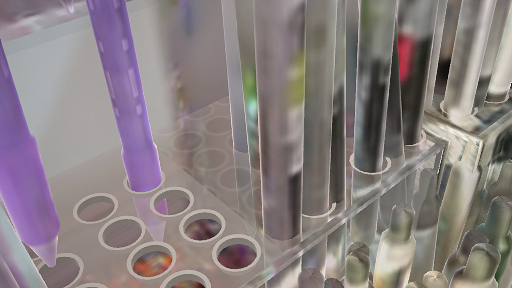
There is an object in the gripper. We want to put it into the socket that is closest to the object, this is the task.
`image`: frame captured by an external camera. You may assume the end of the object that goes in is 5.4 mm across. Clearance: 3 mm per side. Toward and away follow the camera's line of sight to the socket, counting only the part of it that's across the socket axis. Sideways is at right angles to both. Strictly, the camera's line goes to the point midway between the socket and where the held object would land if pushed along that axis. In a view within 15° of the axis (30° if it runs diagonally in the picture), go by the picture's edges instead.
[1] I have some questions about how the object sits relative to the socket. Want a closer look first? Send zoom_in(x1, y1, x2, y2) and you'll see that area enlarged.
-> zoom_in(0, 138, 150, 288)
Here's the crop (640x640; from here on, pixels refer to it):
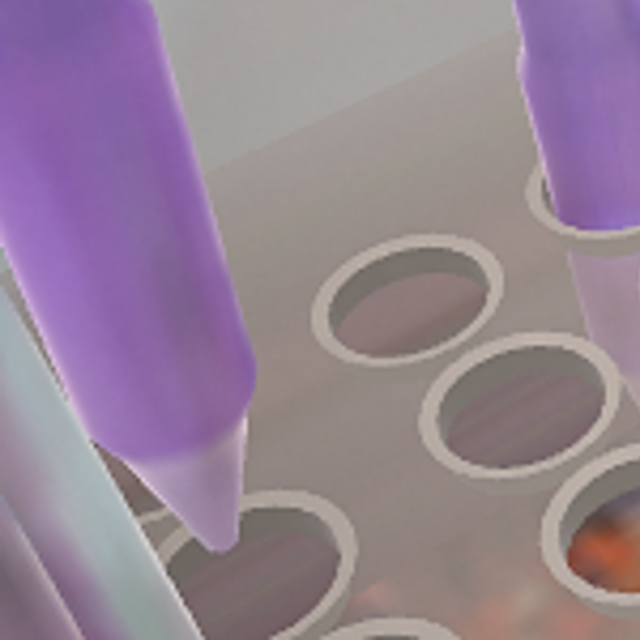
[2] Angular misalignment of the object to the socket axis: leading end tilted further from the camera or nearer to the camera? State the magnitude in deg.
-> Further, 5 degrees
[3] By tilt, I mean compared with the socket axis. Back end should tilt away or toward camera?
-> away
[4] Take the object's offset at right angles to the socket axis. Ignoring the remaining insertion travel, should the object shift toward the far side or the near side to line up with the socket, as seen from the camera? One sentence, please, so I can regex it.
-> It should shift toward the near side.
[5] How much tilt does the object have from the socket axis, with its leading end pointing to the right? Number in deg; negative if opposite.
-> -1
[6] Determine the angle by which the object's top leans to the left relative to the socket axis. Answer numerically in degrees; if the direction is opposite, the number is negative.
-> -1
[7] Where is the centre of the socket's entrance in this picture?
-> [247, 572]
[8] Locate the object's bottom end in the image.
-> [225, 549]
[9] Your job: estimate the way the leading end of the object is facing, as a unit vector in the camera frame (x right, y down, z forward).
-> [-0.03, 0.76, 0.65]
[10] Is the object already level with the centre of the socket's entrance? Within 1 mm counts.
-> Yes
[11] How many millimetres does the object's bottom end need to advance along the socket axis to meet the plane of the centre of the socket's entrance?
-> 0.7 mm
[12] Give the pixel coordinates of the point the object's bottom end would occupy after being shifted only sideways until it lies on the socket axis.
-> [244, 565]
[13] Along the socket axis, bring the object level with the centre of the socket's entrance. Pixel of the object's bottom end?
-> [228, 556]
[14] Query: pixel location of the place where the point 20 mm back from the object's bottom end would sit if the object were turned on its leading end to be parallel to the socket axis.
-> [135, 326]
